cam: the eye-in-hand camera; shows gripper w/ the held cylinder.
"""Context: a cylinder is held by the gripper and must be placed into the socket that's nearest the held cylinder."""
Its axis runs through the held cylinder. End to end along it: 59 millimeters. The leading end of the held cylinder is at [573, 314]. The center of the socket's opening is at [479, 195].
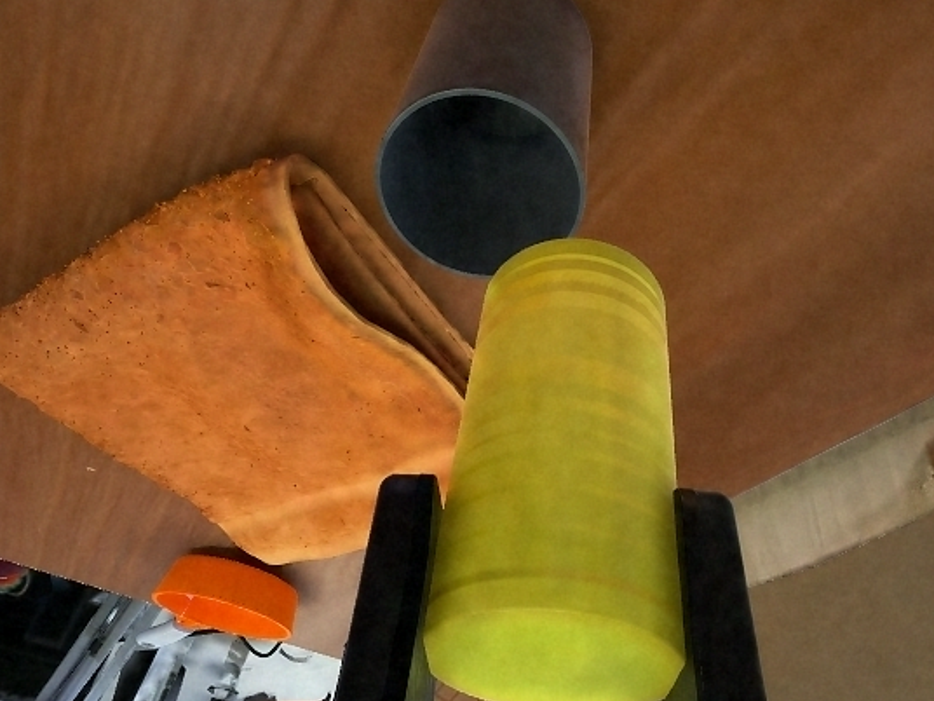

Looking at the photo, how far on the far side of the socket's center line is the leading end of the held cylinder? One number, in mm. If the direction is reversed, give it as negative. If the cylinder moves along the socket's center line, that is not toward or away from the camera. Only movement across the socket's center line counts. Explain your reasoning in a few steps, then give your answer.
Leading end at [573, 314], socket at [479, 195]
Gap along the axis ≈ 39.4 mm
Pushed straight in, it lands at [582, 179]
Its miss has a component of 32.1 px towards the camera
Scale that way ≈ 4.39 px/mm
Offset = 32.1 / 4.39 = 7.3 mm
=> -7.3
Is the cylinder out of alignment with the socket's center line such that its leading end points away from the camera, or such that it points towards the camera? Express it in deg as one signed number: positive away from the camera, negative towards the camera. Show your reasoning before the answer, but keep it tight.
If it were straight, the cylinder would be seen about 42° from end-on
It's seen about 40° from end-on
Its rear end leans 42 - 40 = 2° towards the camera, so its leading end points away from the camera
=> 2
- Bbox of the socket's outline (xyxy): [380, 95, 579, 275]
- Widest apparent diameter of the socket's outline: 203 px
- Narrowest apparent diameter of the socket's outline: 175 px
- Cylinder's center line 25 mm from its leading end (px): [565, 430]
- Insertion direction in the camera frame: [0.10, -0.79, 0.61]
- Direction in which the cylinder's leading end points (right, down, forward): [0.10, -0.77, 0.63]
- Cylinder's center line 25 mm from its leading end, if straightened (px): [564, 433]
